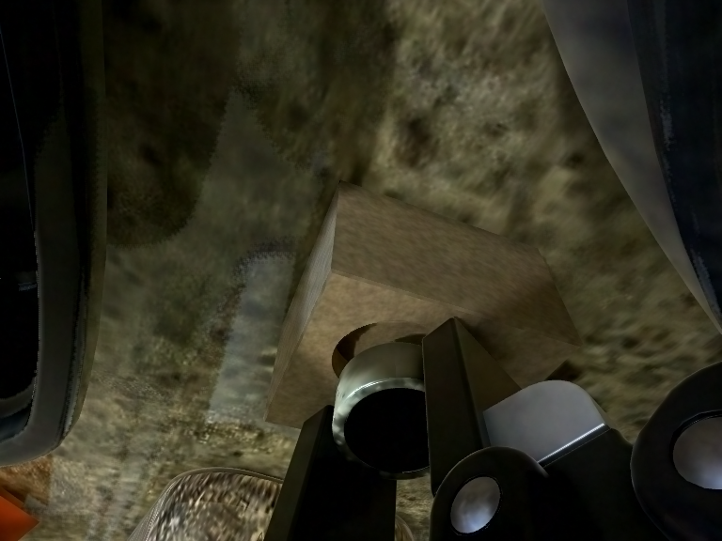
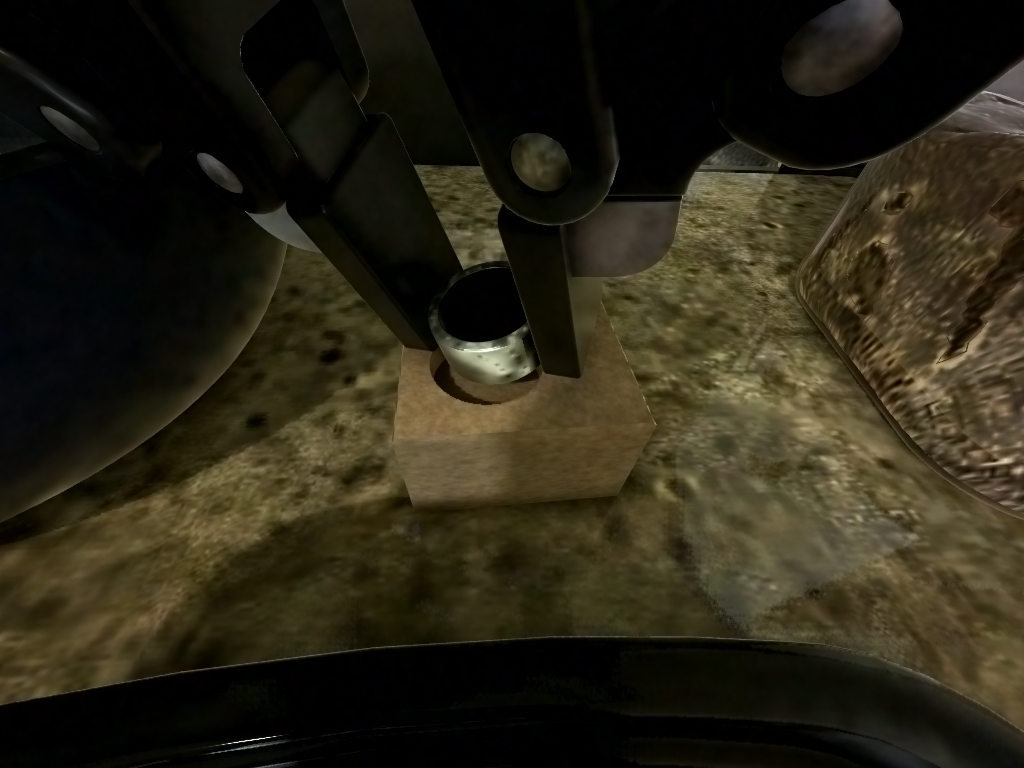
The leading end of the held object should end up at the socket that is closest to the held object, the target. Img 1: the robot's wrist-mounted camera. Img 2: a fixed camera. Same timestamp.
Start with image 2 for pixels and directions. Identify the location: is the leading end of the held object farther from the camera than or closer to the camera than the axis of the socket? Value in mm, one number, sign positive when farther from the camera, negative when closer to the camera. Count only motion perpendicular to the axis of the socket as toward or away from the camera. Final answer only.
2.2
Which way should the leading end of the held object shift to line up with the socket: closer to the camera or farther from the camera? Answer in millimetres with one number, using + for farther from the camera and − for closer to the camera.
-2.2
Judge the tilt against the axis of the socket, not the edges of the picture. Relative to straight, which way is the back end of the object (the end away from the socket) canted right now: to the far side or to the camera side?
Camera side
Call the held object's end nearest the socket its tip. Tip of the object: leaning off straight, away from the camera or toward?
Away
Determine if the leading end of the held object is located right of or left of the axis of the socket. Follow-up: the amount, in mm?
Right, 2.6 mm
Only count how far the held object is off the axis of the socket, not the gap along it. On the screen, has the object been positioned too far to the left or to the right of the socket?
It has been positioned too far to the right.
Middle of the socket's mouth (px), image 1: [392, 363]
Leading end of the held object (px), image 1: [397, 392]
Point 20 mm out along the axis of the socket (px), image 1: [397, 459]
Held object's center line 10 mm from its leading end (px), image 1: [399, 429]
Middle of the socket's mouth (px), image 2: [486, 360]
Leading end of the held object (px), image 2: [499, 338]
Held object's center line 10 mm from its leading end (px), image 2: [488, 304]
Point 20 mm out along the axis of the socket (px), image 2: [487, 280]
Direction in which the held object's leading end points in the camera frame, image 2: [0.19, 0.55, 0.82]
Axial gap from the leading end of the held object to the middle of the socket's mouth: 4.6 mm
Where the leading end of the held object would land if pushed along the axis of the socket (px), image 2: [498, 353]
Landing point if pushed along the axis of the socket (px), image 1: [396, 373]
